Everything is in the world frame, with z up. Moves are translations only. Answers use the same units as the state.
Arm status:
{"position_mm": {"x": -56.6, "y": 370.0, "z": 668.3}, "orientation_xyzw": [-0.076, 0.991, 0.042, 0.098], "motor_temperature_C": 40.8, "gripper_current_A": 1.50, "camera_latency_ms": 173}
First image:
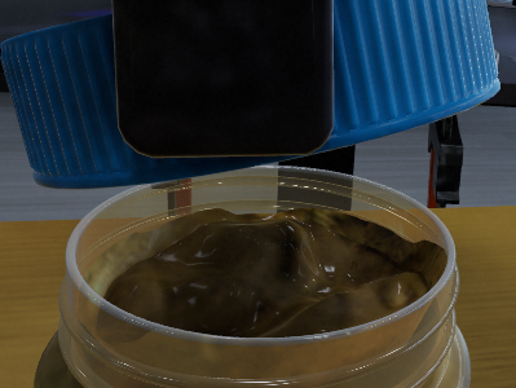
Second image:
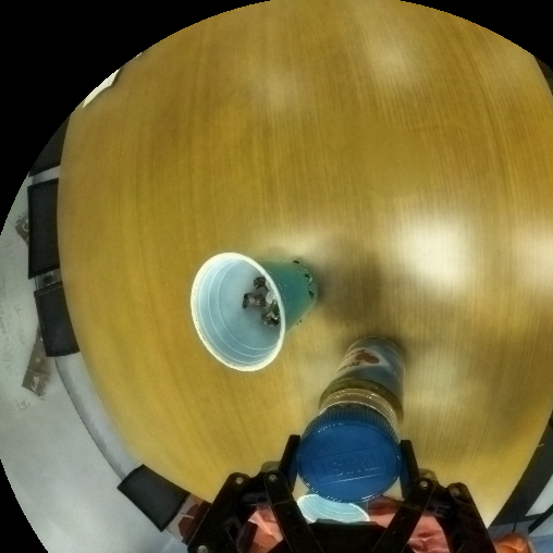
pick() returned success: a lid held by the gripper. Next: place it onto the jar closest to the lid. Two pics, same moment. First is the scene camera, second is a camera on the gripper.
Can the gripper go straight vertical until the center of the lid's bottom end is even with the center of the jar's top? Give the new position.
{"x": -56.6, "y": 370.0, "z": 648.9}
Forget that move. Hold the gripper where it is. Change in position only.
{"x": 0.0, "y": 0.0, "z": 0.0}
